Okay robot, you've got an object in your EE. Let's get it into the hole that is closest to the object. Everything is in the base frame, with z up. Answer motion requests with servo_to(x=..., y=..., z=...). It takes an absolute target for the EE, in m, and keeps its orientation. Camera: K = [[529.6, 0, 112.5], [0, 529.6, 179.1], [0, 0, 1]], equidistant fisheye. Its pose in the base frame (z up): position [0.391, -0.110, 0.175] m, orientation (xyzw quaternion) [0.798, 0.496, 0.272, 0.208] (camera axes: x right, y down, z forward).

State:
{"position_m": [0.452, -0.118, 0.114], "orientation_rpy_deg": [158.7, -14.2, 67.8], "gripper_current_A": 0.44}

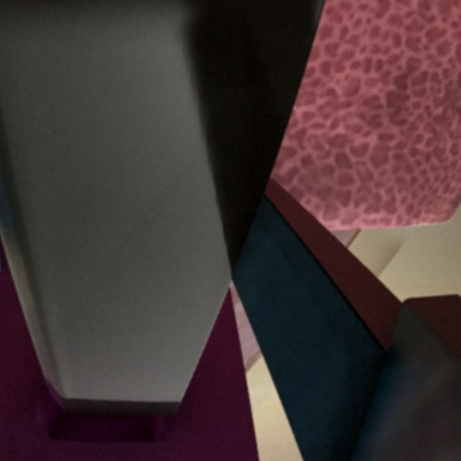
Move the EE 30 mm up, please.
servo_to(x=0.452, y=-0.118, z=0.144)
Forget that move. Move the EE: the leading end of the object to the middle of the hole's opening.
servo_to(x=0.457, y=-0.125, z=0.119)
